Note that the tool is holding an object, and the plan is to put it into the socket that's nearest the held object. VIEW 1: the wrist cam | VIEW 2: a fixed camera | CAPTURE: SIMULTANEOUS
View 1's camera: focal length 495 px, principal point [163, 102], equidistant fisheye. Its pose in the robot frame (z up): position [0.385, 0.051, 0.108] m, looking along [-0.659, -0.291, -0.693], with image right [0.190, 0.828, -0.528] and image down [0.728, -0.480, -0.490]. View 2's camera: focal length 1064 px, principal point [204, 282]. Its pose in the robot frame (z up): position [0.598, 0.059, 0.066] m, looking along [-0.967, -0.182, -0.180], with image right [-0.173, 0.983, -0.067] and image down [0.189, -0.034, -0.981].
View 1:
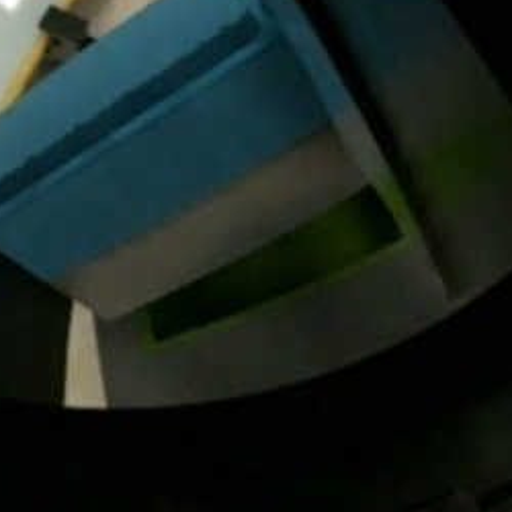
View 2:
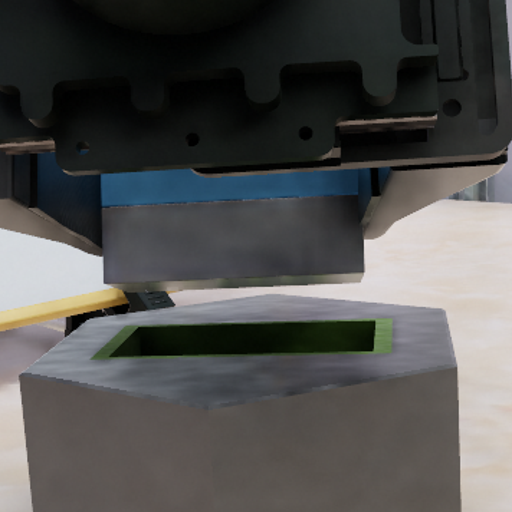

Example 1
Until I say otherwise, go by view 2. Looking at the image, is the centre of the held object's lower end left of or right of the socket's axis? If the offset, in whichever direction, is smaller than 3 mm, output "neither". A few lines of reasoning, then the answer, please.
Leading end at [237, 283], socket at [246, 338]
Gap along the axis ≈ 13.4 mm
Pushed straight in, it lands at [241, 334]
Its miss has a component of 5.7 px left
Scale that way ≈ 3.9 px/mm
Offset = 5.7 / 3.9 = 1.5 mm
So: neither
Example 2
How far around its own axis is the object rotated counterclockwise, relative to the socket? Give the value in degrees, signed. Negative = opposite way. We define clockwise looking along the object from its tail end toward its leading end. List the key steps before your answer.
Across its leading end, its midline runs from [115, 288] to [363, 278]
Matched to the socket, that would run from [117, 289] to [363, 277]
So it's rolled about 4° counterclockwise
So: 4
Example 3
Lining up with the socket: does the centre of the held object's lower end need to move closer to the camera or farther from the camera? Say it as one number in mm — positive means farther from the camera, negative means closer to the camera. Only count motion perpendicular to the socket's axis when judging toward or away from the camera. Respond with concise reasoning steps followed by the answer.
View 2: leading end at [237, 283], socket at [246, 338]
View 1: leading end at [216, 208], socket at [253, 237]
Let g be the gap along the axis, d the offset away from view 2's camera, and s the offset to the right in view 2
s ≈ -1.4 mm
In view 2 it looks 14.1 mm out along the axis: 0.97 g + 0.23 d = 14.1
In view 1 it looks 10.5 mm out along the axis: 0.47 g + 0.8 d - 0.36 s = 10.5
Solving: g = 13.4 mm, d = 4.6 mm
So: -4.6
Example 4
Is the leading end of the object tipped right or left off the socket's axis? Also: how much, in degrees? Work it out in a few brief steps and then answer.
Leading end at [237, 283]
20 mm back along its center line: [235, 206]
If it were straight, that would be at [232, 206]
The difference has a component of 2.0 px right
At about 3.92 px/mm, that's 2.0 / 3.92 = 0.5 mm
Its tail end leans asin(0.5 / 20) = 1° that way, so its leading end points left
So: left, 1°
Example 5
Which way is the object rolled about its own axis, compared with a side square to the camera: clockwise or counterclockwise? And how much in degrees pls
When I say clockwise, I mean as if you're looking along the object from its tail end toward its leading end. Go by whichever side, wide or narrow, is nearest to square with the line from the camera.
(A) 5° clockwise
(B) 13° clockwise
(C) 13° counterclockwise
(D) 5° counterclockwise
A
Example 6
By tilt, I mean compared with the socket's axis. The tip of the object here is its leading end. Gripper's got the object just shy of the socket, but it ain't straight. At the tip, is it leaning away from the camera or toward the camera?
Toward
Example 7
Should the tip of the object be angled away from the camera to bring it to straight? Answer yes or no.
yes
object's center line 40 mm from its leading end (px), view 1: [101, 86]
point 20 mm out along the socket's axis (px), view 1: [216, 211]
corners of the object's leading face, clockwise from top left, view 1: [104, 221], [315, 94], [371, 183], [107, 322]
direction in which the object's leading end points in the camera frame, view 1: [0.57, 0.66, 0.49]
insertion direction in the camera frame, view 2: [0.07, 0.98, 0.18]
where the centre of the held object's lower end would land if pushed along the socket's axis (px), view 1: [240, 225]
